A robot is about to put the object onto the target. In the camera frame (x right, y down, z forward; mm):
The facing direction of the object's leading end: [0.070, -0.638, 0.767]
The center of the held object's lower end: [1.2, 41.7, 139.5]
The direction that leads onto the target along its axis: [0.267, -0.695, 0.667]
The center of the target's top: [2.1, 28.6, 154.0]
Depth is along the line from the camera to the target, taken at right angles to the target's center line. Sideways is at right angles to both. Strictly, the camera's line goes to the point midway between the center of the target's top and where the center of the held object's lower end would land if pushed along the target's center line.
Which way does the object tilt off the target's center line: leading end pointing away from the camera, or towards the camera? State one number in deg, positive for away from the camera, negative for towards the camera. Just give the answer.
8
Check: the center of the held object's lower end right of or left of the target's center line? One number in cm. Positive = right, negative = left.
0.4
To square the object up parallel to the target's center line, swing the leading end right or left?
right
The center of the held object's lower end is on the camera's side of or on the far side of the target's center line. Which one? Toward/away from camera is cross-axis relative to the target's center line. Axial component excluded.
camera's side
